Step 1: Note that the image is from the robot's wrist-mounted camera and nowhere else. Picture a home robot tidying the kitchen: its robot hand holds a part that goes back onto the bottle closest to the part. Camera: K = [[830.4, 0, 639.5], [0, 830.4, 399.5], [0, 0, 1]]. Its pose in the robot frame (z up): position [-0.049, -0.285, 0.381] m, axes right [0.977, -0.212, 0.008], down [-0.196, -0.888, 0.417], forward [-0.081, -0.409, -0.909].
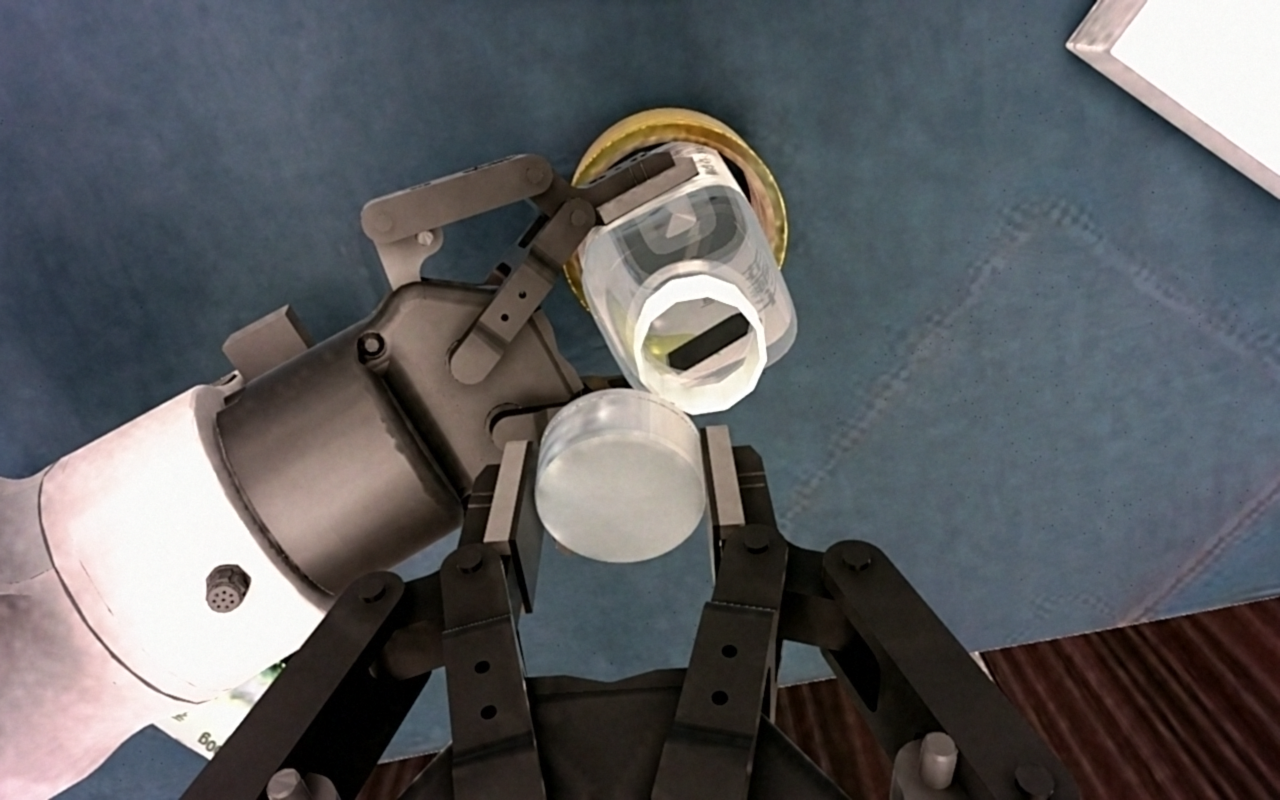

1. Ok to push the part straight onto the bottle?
Not yet. Tilt the part's tail end 9° toward the camera, pivoting on its leading end. Shift the part 22 mm right and 17 mm toward the camera. Then slide it straight on.
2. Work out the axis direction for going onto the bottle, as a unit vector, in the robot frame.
[0.00, 0.00, -1.00]
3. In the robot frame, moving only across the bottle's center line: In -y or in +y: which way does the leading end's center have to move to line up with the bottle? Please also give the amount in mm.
+y, 14 mm
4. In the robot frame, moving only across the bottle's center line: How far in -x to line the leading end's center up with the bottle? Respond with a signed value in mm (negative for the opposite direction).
-24
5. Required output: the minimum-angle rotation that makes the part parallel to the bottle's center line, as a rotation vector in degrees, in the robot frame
[-9, 2, 0]
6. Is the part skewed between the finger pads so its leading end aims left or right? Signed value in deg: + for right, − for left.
0
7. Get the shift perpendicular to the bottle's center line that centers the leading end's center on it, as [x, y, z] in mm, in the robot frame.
[24.3, 14.4, 0.0]
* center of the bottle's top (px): (700, 354)
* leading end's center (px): (621, 455)
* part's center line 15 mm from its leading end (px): (620, 494)
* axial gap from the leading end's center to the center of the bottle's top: 20 mm
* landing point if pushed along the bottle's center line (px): (622, 420)
